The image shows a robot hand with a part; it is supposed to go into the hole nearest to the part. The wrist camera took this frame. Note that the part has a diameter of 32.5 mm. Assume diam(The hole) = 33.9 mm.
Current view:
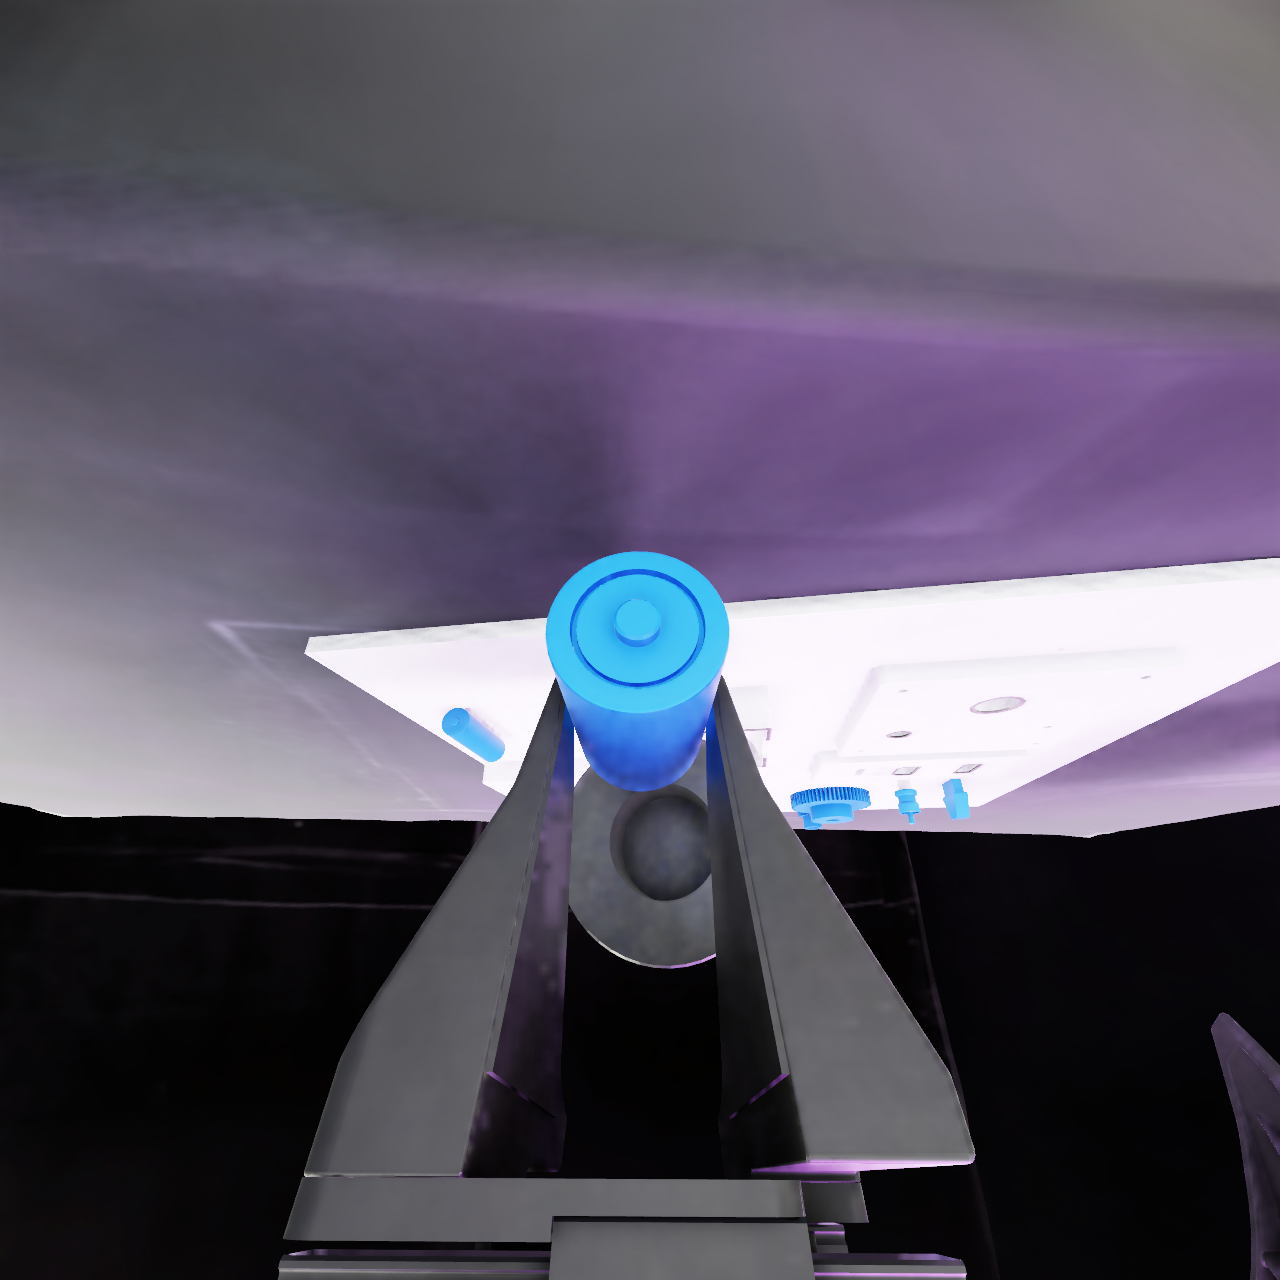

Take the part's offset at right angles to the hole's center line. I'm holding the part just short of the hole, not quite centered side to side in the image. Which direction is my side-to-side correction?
Rightward.
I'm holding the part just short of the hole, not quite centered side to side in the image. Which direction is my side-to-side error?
Leftward.
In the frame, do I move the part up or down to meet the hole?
down
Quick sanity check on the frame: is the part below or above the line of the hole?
Above
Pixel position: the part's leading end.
[640, 730]
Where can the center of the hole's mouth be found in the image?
[663, 839]
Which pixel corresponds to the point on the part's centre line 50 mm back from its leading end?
[638, 645]
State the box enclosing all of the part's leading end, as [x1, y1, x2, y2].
[580, 676, 701, 792]
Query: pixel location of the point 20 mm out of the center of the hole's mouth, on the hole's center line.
[654, 829]
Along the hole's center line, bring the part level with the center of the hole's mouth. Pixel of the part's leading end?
[658, 765]
